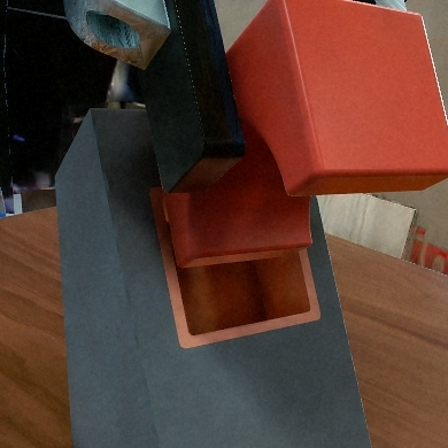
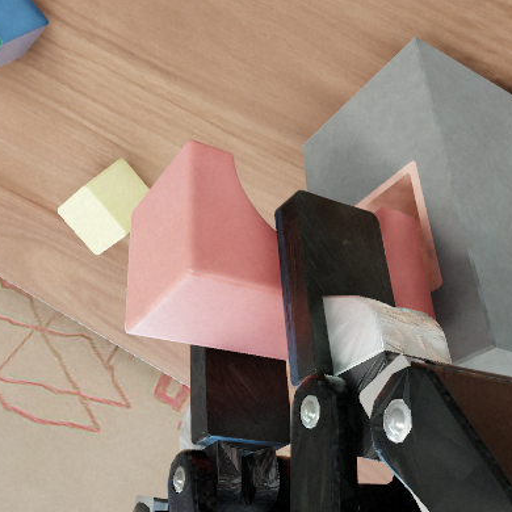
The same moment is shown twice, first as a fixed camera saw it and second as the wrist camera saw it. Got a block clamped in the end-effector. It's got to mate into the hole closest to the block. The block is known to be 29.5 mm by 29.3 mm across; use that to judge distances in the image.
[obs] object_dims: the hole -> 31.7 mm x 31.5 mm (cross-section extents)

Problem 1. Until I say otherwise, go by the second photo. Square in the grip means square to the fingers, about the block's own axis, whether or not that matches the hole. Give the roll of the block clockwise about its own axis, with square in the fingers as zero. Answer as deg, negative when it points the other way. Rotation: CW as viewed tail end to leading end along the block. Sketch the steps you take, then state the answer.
Across its leading end, its midline runs from (375, 243) to (393, 352)
Square in the fingers, that would run from (374, 244) to (395, 352)
So it's rolled about 1° clockwise
Final answer: +1

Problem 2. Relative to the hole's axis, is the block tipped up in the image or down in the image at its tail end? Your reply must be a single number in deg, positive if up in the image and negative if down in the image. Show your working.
Leading end at (384, 295)
50 mm back along its center line: (200, 248)
If it were straight, that would be at (202, 241)
The difference has a component of 8.1 px down in the image
At about 4.92 px/mm, that's 8.1 / 4.92 = 1.6 mm
Its tail end leans asin(1.6 / 50) = 2° that way, so its leading end points up in the image
Final answer: -2

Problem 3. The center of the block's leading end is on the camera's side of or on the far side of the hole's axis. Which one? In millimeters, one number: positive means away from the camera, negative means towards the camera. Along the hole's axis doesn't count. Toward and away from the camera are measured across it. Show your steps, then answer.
The second photo: leading end at (384, 295), hole at (376, 253)
The first photo: leading end at (225, 201), hole at (240, 257)
Let g be the gap along the axis, d the offset away from the second photo's camera, and s the offset downward in the second photo
s ≈ 9.4 mm
In the second photo it looks -5.1 mm out along the axis: 0.78 g + 0.63 d - 0.02 s = -5.1
In the first photo it looks -13.1 mm across the axis (down is positive): 0.84 d - 0.55 s = -13.1
Solving: g = 1.3 mm, d = -9.4 mm
Final answer: -9.4

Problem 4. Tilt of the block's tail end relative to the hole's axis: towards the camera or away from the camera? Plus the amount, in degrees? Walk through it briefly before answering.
Leading end at (384, 295)
50 mm back along its center line: (200, 248)
If it were straight, that would be at (202, 241)
The difference has a component of 0.3 px away from the camera
At about 2.04 px/mm, that's 0.3 / 2.04 = 0.1 mm
Its tail end leans asin(0.1 / 50) = 0° that way
Final answer: 0°
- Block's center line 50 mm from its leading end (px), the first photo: (343, 111)
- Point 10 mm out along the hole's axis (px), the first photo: (258, 248)
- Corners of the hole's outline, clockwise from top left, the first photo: (161, 196), (285, 189), (311, 311), (189, 336)
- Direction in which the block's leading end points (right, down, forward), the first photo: [-0.58, 0.21, 0.79]
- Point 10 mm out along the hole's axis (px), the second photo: (346, 243)
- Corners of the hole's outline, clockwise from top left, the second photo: (331, 231), (409, 171), (433, 280), (344, 333)
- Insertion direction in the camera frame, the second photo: [0.82, 0.26, 0.51]
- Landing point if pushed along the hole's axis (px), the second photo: (388, 297)
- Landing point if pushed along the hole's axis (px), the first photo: (223, 203)
